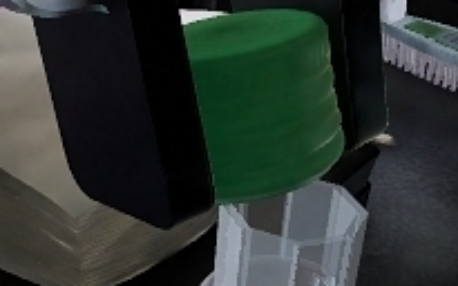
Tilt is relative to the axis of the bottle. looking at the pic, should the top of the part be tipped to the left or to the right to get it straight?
right
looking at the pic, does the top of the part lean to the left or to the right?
left
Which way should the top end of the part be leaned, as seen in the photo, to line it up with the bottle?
Right
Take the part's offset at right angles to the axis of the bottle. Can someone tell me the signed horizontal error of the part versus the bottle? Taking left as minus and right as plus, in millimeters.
-6.5 mm
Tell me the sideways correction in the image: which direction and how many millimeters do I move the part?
Right, 6.5 mm
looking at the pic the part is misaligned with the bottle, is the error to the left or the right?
to the left
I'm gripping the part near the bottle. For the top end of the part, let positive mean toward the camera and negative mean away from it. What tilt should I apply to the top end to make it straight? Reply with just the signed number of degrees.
6
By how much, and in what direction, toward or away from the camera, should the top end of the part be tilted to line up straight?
6° toward the camera
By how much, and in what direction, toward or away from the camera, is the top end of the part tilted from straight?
6° away from the camera
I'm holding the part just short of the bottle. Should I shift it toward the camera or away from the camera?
I should shift it away from the camera.
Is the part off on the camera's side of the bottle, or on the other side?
the camera's side
